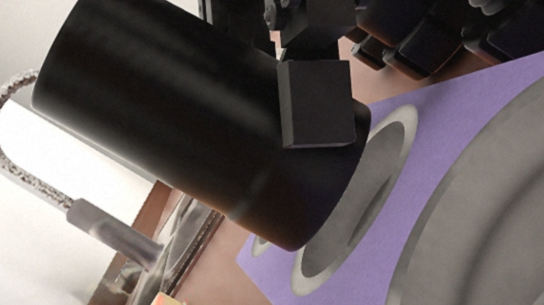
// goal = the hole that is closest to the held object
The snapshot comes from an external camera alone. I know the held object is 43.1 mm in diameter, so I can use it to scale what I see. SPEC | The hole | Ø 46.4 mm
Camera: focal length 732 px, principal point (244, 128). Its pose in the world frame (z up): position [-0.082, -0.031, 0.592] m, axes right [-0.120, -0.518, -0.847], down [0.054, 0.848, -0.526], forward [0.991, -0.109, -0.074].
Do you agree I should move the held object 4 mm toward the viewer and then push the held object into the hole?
No. Tilt the held object's rear end 3.3° toward the top of the picture and 2.1° away from the viewer, pivoting on its leading end. Then make that move, and push it straight in.
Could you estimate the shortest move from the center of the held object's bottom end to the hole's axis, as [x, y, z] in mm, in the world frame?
[-4.3, 1.6, 0.0]
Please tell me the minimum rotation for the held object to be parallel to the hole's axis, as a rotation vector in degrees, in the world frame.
[3, 2, 0]
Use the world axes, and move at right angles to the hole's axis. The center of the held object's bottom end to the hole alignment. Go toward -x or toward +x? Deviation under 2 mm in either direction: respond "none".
-x
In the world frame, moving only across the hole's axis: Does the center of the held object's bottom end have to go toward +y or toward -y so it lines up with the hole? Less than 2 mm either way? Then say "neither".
neither
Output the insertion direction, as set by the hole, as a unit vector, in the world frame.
[0.00, 0.00, -1.00]
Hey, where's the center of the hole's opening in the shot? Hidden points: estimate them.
(350, 198)
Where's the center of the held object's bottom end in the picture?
(327, 178)
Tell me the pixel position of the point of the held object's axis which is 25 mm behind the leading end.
(244, 133)
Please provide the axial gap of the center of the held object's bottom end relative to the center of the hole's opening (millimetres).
7
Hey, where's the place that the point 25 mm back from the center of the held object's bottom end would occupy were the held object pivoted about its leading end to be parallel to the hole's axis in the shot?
(246, 128)
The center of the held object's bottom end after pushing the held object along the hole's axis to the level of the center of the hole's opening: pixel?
(349, 192)
